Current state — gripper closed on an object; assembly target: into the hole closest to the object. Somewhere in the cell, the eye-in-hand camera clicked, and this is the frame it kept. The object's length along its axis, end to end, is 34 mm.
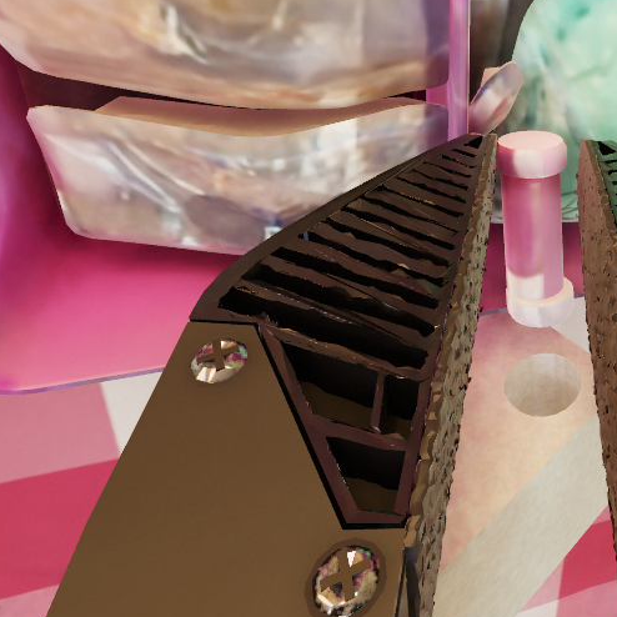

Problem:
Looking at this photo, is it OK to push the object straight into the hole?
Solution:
No. Swing the object's back end 14° toward the viewer, pivoting on its leading end. Then slide it straight in.

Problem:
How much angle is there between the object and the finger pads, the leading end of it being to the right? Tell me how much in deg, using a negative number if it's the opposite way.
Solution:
4
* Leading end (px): (540, 310)
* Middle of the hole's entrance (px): (542, 383)
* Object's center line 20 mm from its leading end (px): (540, 212)
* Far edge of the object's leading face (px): (540, 293)
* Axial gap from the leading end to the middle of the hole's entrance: 19 mm
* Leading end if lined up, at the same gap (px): (540, 312)
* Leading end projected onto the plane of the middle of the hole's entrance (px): (543, 381)
